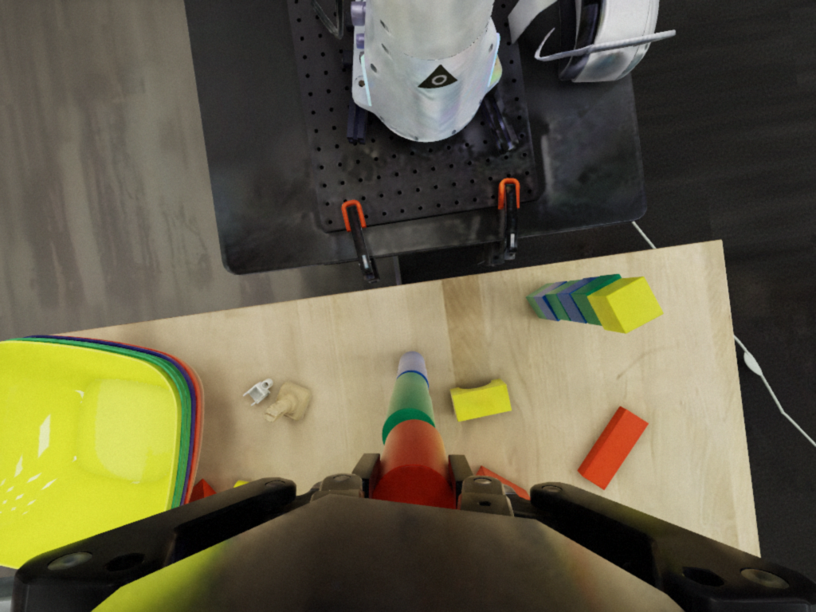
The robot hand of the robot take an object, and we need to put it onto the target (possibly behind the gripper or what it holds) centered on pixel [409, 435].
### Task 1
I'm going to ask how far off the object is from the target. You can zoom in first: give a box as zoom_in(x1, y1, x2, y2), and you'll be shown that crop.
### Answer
zoom_in(330, 360, 520, 550)
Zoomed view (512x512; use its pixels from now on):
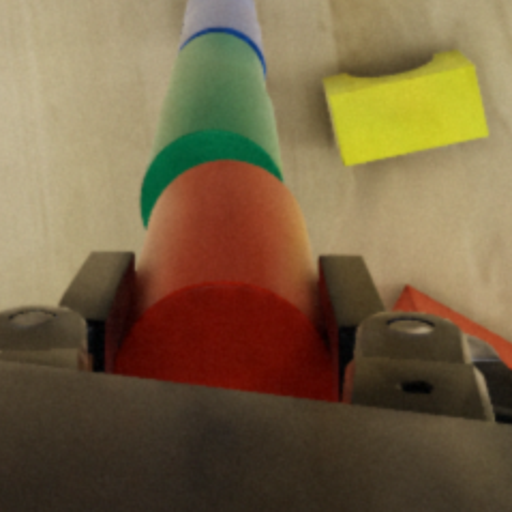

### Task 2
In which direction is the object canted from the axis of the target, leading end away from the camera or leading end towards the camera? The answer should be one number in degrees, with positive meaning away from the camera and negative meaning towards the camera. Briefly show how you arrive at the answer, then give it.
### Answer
Leading end at [227, 240]
50 mm back along its center line: [224, 366]
If it were straight, that would be at [226, 389]
The difference has a component of 22.5 px towards the camera
At about 7.37 px/mm, that's 22.5 / 7.37 = 3.1 mm
Its back end leans asin(3.1 / 50) = 4° that way, so its leading end points away from the camera
Answer: 4

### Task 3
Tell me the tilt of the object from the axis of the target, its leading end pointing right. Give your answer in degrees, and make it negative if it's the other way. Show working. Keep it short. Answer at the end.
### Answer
Leading end at [227, 240]
50 mm back along its center line: [224, 366]
If it were straight, that would be at [226, 389]
The difference has a component of 2.6 px left
At about 7.44 px/mm, that's 2.6 / 7.44 = 0.3 mm
Its back end leans asin(0.3 / 50) = 0° that way
Answer: 0
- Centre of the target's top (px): [213, 204]
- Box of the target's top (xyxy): [140, 131, 286, 276]
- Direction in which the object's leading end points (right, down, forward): [0.02, 0.04, 1.00]
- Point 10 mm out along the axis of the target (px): [212, 223]
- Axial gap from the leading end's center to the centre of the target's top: 16.6 mm
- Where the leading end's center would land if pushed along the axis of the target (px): [227, 206]
